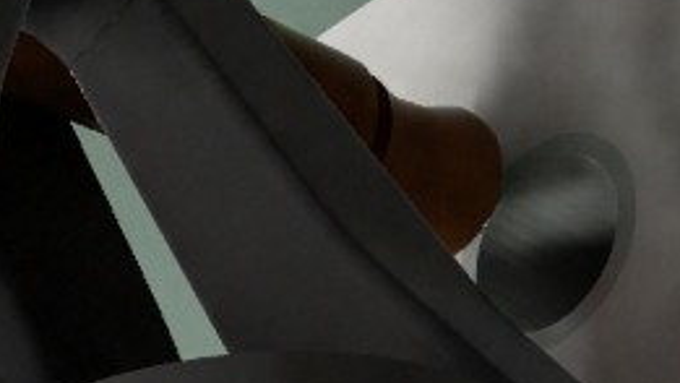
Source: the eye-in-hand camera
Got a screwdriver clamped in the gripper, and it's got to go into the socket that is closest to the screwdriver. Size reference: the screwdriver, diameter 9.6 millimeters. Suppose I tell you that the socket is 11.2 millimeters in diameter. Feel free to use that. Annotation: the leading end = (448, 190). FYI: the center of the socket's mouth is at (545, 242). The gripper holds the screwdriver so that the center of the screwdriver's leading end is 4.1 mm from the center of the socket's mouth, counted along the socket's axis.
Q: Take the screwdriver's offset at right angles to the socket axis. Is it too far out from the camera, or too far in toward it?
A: Too far out from the camera, 5 mm.
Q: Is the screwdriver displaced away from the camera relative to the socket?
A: Yes
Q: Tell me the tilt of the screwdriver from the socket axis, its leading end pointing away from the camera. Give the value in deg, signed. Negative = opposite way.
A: +3.6
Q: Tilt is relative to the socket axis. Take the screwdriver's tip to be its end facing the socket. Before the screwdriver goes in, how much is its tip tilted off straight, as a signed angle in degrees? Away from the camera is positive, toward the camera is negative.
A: +3.6°
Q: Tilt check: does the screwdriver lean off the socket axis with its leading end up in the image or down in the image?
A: Up
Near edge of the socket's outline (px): (602, 272)
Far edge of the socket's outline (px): (491, 213)
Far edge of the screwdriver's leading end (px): (402, 165)
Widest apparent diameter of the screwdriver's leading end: 161 px
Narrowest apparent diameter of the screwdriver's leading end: 106 px
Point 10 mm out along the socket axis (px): (424, 176)
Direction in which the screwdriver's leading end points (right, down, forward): [0.72, 0.34, 0.60]
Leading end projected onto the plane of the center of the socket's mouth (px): (496, 215)
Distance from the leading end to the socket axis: 5 mm
